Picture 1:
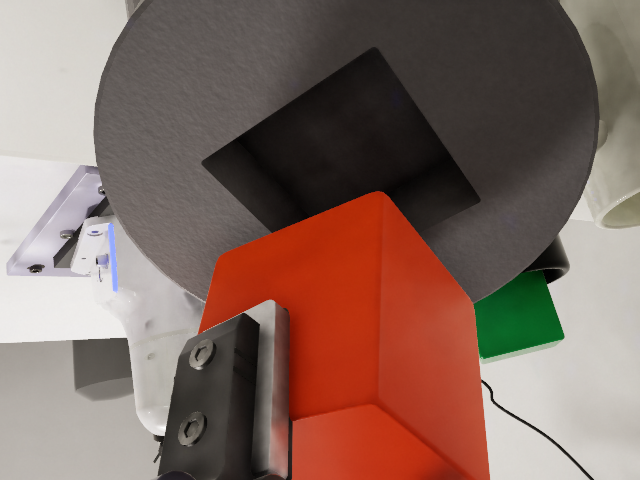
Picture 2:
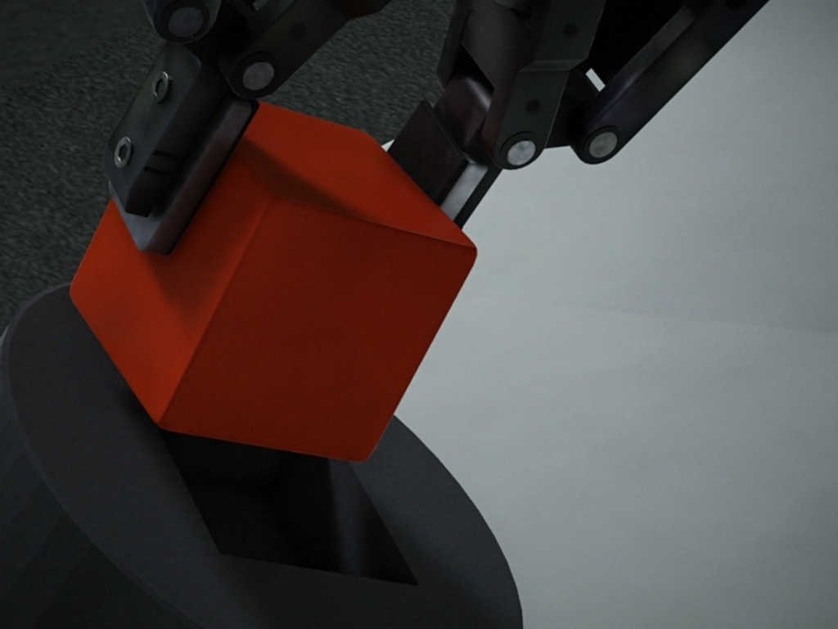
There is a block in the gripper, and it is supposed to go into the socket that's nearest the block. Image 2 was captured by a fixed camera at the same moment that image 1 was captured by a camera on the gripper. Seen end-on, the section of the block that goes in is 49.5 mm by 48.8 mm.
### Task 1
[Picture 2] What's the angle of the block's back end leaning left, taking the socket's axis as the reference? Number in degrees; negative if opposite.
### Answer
8
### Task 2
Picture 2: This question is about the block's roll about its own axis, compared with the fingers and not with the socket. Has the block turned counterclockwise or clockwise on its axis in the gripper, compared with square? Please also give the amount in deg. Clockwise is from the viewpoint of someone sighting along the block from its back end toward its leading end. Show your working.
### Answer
Across its leading end, its midline runs from (109, 359) to (314, 397)
Square in the fingers, that would run from (109, 359) to (314, 398)
So it's rolled about 0°
So: 0°
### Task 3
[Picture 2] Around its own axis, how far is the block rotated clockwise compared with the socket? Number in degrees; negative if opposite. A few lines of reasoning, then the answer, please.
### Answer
Across its leading end, its midline runs from (109, 359) to (314, 397)
Matched to the socket, that would run from (110, 361) to (313, 395)
So it's rolled about 2° clockwise
So: 2
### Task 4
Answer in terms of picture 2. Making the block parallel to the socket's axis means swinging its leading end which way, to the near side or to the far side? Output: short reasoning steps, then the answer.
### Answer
If it were straight, the block would be seen about 63° from end-on
It's seen about 67° from end-on
Its back end leans 67 - 63 = 4° to the far side, so its leading end points to the near side
So: Far side
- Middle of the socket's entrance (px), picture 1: (344, 182)
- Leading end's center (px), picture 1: (348, 279)
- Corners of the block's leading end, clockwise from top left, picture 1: (216, 254), (381, 185), (475, 302), (324, 345)
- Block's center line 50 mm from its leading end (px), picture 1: (335, 472)
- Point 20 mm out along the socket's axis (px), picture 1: (347, 234)
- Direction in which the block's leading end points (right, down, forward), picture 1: [0.08, -0.76, 0.65]
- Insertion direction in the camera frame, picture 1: [0.00, -0.67, 0.74]
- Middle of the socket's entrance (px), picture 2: (275, 479)
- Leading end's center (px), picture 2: (215, 379)
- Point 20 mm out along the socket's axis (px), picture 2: (328, 408)
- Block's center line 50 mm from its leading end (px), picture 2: (325, 163)
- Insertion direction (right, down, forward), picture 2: [-0.56, 0.74, 0.38]
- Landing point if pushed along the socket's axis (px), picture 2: (182, 425)
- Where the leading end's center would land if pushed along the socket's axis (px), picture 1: (346, 246)
